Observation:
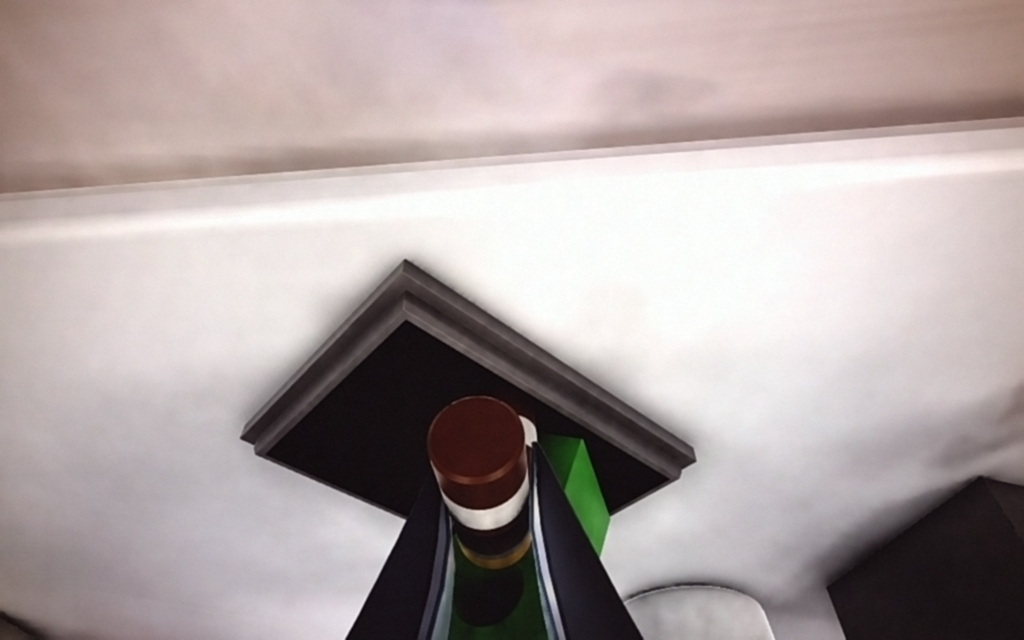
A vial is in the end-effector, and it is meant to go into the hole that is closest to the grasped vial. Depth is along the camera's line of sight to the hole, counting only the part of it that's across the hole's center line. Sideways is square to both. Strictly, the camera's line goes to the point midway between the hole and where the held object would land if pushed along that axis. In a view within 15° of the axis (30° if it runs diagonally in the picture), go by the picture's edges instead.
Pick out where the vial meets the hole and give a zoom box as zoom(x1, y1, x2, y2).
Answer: zoom(320, 260, 700, 640)
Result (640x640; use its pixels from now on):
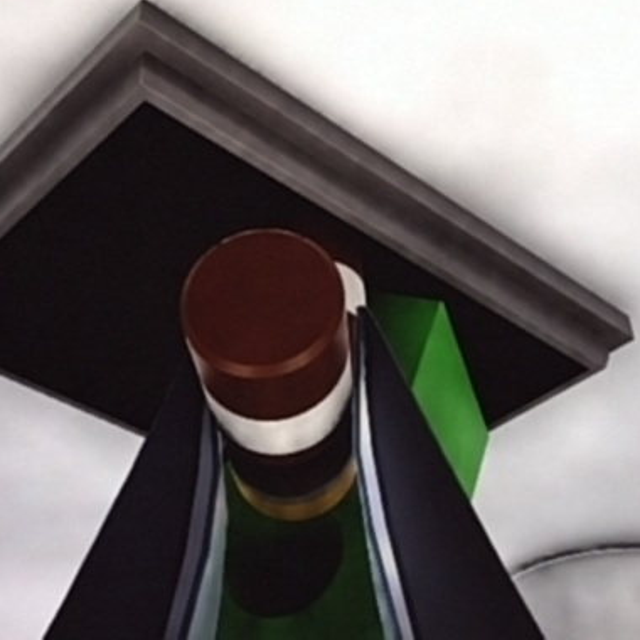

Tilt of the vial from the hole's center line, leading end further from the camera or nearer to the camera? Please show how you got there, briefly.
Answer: Leading end at (295, 456)
30 mm back along its center line: (273, 353)
If it were straight, that would be at (214, 317)
The difference has a component of 55.1 px nearer to the camera
At about 7.15 px/mm, that's 55.1 / 7.15 = 7.7 mm
Its tail end leans asin(7.7 / 30) = 15° that way, so its leading end points further from the camera
Answer: further

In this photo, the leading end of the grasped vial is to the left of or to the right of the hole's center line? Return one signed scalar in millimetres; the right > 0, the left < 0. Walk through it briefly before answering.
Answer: Leading end at (295, 456), hole at (279, 549)
Gap along the axis ≈ 23.1 mm
Pushed straight in, it lands at (343, 539)
Its miss has a component of 59.4 px to the right
Scale that way ≈ 7.28 px/mm
Offset = 59.4 / 7.28 = 8.2 mm
Answer: +8.2

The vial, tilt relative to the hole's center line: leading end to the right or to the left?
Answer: left

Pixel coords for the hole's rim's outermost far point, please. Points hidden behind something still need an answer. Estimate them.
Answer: (250, 500)

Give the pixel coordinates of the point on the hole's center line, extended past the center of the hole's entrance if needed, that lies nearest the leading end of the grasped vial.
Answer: (224, 468)

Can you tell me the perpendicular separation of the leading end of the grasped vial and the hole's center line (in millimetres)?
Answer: 9.4 mm

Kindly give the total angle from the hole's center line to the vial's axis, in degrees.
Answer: 16 deg
